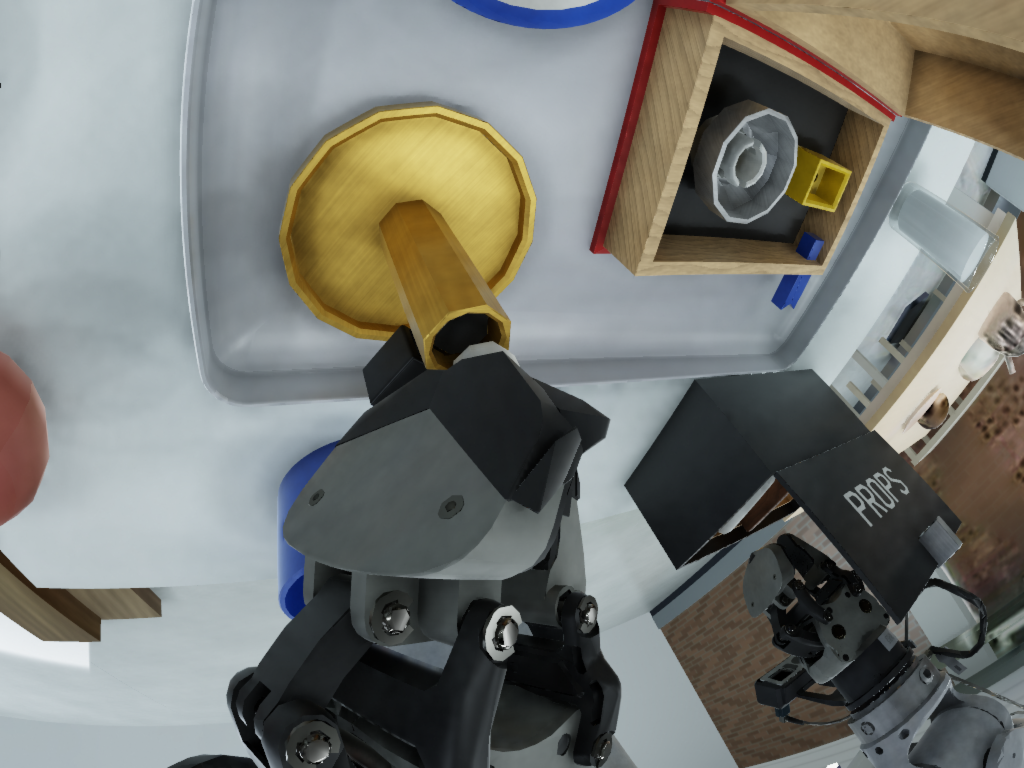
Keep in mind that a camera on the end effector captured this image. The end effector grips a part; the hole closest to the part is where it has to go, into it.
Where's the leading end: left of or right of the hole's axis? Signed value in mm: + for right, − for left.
+0.7

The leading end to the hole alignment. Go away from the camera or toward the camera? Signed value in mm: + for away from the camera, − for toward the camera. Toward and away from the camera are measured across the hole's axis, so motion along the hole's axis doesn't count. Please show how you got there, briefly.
Leading end at (480,362), hole at (468,345)
Gap along the axis ≈ 3.2 mm
Pushed straight in, it lands at (476,355)
Its miss has a component of 12.2 px away from the camera
Scale that way ≈ 2.77 px/mm
Offset = 12.2 / 2.77 = 4.4 mm
Answer: -4.4

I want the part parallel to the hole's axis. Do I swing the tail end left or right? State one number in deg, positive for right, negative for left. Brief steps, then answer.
Leading end at (480,362)
10 mm back along its center line: (492,390)
If it were straight, that would be at (494,389)
The difference has a component of 2.2 px left
At about 4.12 px/mm, that's 2.2 / 4.12 = 0.5 mm
Its tail end leans asin(0.5 / 10) = 3° that way, so its leading end points right
Answer: +3

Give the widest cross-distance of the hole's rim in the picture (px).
76 px

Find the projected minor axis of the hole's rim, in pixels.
55 px

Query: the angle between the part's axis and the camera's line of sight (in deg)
48°

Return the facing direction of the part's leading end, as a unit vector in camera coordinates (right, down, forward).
[-0.33, -0.71, 0.62]
